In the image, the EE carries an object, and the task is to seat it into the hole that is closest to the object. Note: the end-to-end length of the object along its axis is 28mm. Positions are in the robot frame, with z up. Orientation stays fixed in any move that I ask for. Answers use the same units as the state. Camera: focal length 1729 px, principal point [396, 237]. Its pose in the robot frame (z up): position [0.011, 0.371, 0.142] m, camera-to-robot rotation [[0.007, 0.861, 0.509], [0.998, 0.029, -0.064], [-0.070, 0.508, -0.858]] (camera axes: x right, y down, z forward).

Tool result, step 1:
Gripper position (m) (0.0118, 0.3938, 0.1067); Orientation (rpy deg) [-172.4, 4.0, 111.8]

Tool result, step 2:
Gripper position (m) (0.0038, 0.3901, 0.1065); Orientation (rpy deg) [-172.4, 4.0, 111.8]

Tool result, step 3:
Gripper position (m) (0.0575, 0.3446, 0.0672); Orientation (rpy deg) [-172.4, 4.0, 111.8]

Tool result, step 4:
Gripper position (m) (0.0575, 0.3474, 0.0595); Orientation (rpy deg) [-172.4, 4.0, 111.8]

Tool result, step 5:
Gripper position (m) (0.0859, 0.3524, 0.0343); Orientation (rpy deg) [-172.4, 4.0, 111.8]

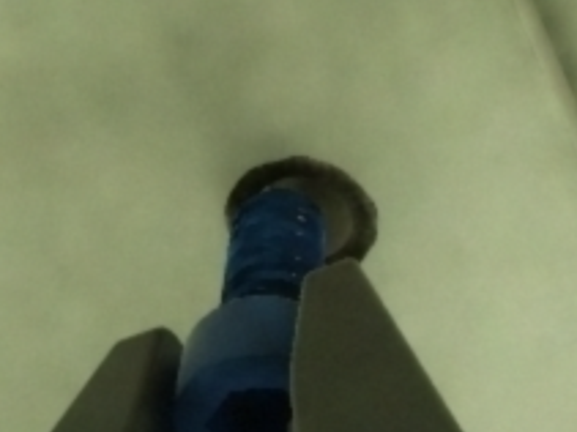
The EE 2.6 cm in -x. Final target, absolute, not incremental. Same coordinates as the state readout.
(0.0599, 0.3524, 0.0343)
